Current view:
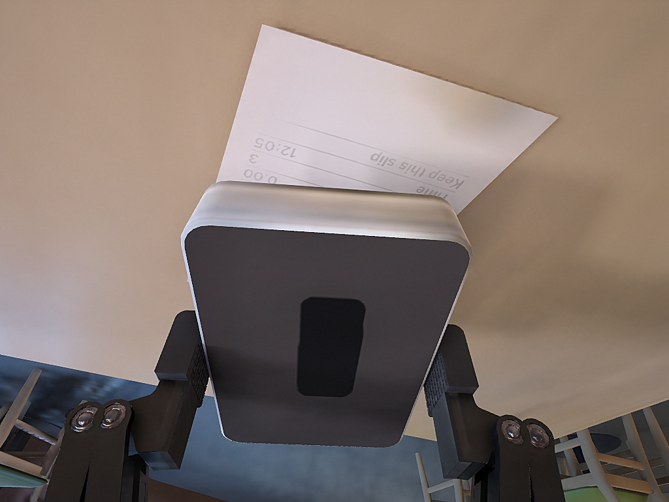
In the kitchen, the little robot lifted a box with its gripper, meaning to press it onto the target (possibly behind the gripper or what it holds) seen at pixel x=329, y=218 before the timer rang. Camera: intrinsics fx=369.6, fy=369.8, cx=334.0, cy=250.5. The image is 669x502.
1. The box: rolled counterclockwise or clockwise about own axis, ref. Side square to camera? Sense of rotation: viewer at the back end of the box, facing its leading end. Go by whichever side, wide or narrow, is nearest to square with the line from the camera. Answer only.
Clockwise

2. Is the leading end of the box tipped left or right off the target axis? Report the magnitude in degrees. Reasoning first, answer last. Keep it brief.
Leading end at (320, 318)
10 mm back along its center line: (319, 345)
If it were straight, that would be at (318, 348)
The difference has a component of 1.0 px right
At about 3.57 px/mm, that's 1.0 / 3.57 = 0.3 mm
Its back end leans asin(0.3 / 10) = 2° that way, so its leading end points left
So: Left, 2°

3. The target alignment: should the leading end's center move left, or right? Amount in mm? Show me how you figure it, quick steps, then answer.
Leading end at (320, 318), target at (329, 218)
Gap along the axis ≈ 38.6 mm
Pushed straight on, it lands at (327, 230)
Its miss has a component of 1.6 px left
Scale that way ≈ 2.73 px/mm
Offset = 1.6 / 2.73 = 0.6 mm
So: Right, 0.6 mm

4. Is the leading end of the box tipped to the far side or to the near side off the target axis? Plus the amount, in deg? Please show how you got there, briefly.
Leading end at (320, 318)
10 mm back along its center line: (319, 345)
If it were straight, that would be at (318, 348)
The difference has a component of 2.7 px to the near side
At about 1.79 px/mm, that's 2.7 / 1.79 = 1.5 mm
Its back end leans asin(1.5 / 10) = 9° that way, so its leading end points to the far side
So: Far side, 9°

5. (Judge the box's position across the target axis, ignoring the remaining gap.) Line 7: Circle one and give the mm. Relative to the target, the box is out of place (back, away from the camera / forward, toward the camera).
Back, away from the camera, 6.0 mm

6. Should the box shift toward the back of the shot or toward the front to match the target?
Toward the front
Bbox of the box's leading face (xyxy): [199, 176, 459, 402]
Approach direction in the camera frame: [0.04, -0.72, 0.69]
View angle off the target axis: 41°
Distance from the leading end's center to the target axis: 6.0 mm
